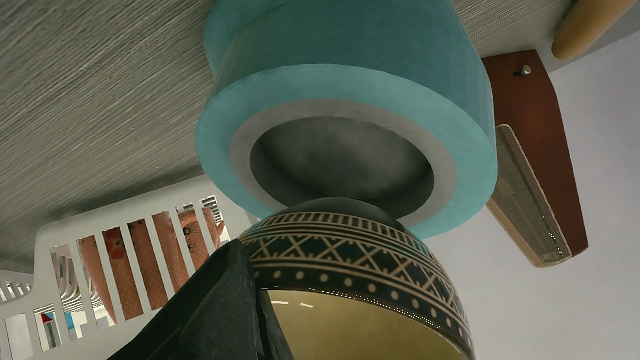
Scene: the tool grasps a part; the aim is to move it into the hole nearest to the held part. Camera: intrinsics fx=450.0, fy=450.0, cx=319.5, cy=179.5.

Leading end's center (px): [344, 232]
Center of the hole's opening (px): [339, 178]
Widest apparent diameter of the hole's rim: 186 px
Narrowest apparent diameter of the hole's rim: 105 px
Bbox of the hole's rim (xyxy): [250, 116, 434, 224]
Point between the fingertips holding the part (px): [216, 275]
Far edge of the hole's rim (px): [333, 222]
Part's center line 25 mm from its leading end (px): [337, 278]
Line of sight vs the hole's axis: 56°
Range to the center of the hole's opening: 20.4 cm
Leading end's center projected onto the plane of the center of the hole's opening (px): [348, 206]

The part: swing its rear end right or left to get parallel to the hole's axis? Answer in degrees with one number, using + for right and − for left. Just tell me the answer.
1

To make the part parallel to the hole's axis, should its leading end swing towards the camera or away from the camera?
Towards

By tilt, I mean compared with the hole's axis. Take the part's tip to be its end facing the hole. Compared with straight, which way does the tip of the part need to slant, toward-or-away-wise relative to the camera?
Toward the camera

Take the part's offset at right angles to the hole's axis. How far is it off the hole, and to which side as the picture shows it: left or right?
6.2 mm to the right

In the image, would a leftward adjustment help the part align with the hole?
Yes

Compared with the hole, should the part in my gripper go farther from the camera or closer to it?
It should go closer to the camera.

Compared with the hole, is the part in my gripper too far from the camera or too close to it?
It's too far from the camera.
